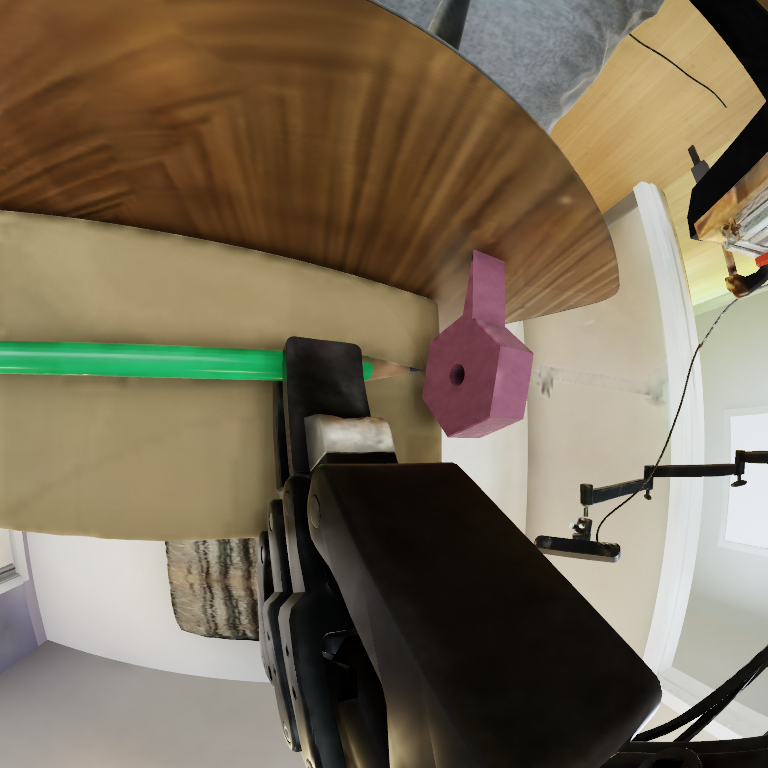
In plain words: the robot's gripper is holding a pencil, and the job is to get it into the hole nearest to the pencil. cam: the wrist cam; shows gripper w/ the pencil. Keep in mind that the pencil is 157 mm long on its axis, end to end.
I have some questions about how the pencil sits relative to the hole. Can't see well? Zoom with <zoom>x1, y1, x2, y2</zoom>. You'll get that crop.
<zoom>340, 310, 480, 450</zoom>
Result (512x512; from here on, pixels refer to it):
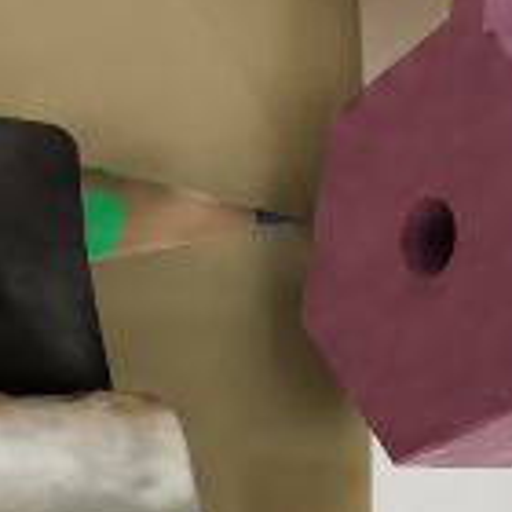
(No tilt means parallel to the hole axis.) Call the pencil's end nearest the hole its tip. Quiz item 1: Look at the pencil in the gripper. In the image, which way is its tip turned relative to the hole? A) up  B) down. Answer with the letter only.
A
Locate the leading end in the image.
[301, 223]
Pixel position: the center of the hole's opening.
[427, 237]
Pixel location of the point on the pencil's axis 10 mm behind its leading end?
[211, 218]
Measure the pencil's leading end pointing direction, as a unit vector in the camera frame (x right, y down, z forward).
[0.86, 0.02, 0.51]
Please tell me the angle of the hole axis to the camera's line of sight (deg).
50
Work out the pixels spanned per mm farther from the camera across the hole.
6.4
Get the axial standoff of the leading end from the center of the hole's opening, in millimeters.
15.6
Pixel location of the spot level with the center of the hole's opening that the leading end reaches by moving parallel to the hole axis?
[429, 240]
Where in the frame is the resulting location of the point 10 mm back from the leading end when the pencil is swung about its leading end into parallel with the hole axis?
[209, 211]
